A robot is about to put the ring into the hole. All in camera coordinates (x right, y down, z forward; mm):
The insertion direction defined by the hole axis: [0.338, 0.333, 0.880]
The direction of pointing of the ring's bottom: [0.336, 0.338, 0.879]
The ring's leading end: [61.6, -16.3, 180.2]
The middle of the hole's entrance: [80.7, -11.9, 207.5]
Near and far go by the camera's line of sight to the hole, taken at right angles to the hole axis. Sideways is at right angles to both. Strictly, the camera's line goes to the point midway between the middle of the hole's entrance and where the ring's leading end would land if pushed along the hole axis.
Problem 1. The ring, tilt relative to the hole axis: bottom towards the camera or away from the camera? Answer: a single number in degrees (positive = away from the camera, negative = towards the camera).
-0.3
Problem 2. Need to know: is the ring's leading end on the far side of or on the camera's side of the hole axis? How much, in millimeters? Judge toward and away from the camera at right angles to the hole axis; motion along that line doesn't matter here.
6.3 mm to the camera's side
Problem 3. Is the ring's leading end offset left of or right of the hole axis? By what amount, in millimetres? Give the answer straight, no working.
8.3 mm left
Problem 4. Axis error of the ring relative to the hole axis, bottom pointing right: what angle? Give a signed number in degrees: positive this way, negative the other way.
-0.1
